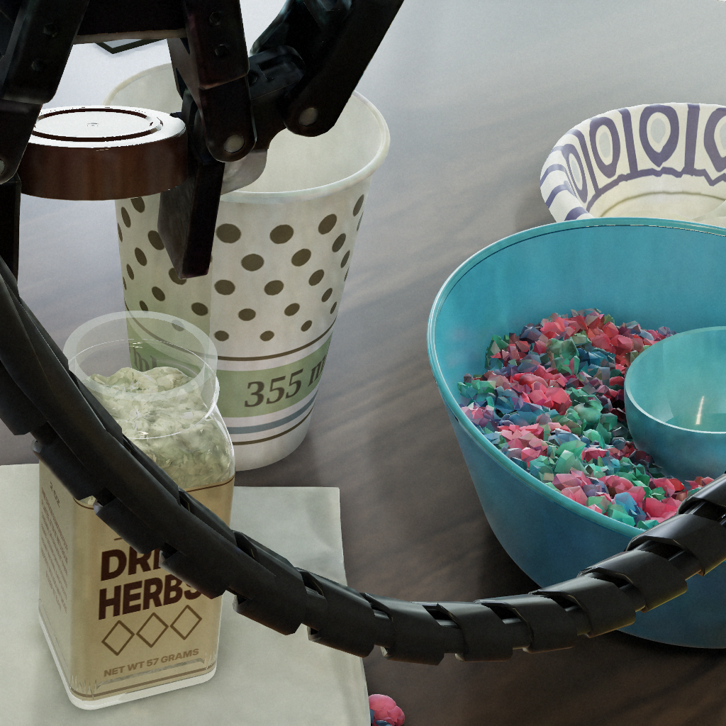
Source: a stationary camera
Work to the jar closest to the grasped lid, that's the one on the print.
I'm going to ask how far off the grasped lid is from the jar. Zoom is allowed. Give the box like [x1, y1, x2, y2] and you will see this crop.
[0, 50, 410, 460]
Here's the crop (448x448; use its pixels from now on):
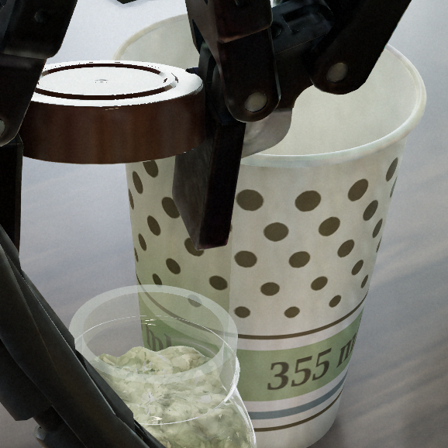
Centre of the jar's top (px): [153, 332]
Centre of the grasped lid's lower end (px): [103, 137]
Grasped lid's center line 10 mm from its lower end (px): [101, 92]
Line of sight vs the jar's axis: 54°
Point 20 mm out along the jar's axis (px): [157, 258]
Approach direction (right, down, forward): [-0.11, 0.80, 0.59]
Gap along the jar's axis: 40.7 mm
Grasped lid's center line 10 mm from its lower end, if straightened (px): [104, 96]
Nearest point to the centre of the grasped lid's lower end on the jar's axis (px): [160, 178]
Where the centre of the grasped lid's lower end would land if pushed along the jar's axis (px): [99, 289]
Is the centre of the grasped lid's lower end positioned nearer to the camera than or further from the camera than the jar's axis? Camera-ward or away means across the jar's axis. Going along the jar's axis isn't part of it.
Further
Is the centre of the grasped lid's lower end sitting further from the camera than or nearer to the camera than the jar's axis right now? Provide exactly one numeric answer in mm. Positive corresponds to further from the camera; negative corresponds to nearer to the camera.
16.0
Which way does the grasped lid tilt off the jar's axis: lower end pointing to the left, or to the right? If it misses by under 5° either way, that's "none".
none
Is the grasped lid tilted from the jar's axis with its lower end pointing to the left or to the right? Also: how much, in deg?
Right, 4°
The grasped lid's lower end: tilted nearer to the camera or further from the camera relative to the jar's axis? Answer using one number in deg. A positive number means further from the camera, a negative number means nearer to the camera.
-15
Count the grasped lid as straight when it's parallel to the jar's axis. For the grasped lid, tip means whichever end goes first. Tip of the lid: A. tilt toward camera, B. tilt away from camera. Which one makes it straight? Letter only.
B
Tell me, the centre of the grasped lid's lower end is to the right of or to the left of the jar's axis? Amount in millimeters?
Left, 12.6 mm
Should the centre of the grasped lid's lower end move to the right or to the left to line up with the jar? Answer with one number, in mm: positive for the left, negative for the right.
-12.6
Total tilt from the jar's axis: 15°
